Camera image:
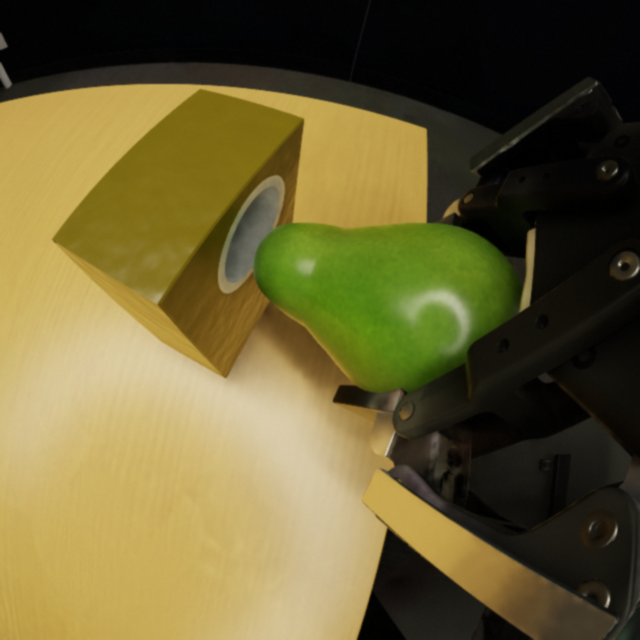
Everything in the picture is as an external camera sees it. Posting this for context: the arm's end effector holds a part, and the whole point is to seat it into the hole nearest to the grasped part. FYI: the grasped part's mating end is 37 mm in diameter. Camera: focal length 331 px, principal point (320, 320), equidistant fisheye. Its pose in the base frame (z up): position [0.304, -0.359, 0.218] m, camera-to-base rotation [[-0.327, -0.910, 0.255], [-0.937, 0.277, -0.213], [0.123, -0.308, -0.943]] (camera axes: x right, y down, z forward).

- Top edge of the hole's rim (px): (277, 188)
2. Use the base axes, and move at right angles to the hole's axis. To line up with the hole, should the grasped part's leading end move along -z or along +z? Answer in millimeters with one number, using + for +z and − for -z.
5
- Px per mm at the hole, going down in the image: 2.7
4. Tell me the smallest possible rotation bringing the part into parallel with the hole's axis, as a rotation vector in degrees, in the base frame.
[6, -6, 0]
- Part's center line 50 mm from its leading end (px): (387, 303)
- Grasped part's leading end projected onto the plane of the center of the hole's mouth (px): (251, 247)
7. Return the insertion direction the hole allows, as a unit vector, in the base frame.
[0.70, 0.71, 0.00]
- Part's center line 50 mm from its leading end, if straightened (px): (382, 311)
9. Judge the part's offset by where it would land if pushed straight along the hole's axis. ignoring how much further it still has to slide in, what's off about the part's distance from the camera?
it's too far
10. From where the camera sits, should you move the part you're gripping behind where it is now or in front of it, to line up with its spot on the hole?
In front
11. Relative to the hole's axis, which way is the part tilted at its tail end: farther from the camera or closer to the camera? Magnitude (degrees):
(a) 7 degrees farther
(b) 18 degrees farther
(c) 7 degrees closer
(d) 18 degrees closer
c
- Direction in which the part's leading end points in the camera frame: [-0.91, -0.39, 0.16]
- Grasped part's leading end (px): (260, 252)
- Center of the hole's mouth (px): (253, 235)
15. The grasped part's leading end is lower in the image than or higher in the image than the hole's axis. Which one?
Lower
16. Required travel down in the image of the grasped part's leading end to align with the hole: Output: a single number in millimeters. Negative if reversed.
-5
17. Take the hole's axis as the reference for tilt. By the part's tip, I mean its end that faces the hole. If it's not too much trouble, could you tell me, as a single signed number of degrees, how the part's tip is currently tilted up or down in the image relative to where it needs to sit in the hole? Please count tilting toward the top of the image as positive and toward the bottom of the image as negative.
-4°
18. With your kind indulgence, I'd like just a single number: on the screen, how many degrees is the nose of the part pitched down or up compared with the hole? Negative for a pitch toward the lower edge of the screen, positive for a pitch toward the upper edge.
-4°
